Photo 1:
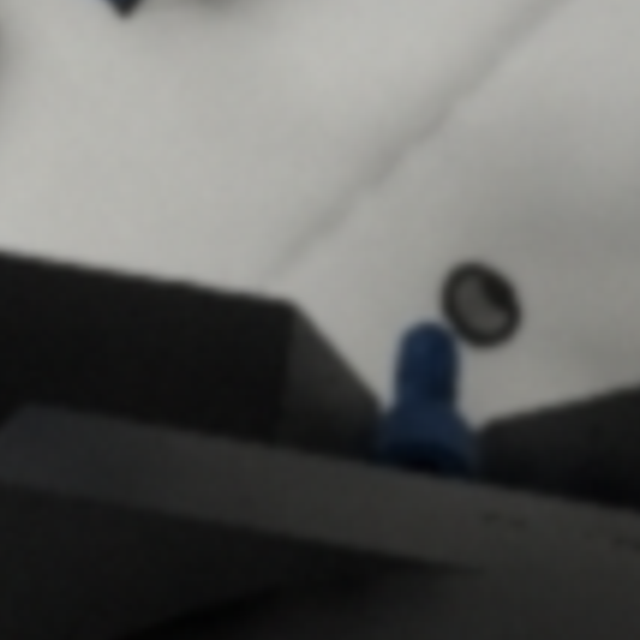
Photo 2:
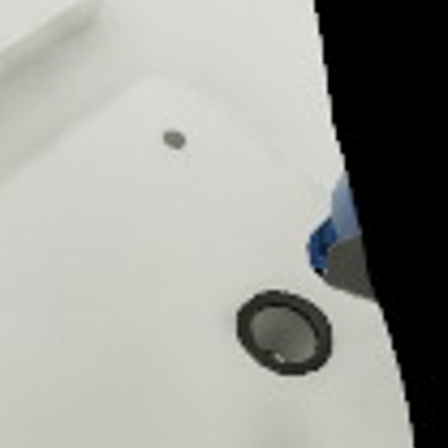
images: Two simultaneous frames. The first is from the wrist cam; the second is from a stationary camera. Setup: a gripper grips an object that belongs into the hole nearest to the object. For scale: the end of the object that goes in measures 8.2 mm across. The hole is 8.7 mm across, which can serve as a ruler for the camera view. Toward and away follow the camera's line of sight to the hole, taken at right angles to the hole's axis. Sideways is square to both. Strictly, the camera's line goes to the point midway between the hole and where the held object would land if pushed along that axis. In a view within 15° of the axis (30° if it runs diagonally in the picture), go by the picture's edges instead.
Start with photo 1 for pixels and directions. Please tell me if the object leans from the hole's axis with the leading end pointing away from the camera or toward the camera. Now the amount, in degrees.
away, 12°
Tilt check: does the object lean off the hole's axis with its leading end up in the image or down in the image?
up
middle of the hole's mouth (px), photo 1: (479,306)
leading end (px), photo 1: (428,348)
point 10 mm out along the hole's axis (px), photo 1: (449,329)
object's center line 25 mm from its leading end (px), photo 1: (422,466)
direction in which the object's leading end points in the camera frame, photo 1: [0.12, -0.38, 0.92]
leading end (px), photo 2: (340,253)
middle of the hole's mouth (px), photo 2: (285,332)
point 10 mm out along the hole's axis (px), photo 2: (314,286)
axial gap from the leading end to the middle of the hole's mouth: 17.7 mm
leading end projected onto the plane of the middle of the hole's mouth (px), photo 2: (287,337)
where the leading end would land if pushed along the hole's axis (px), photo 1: (483,306)
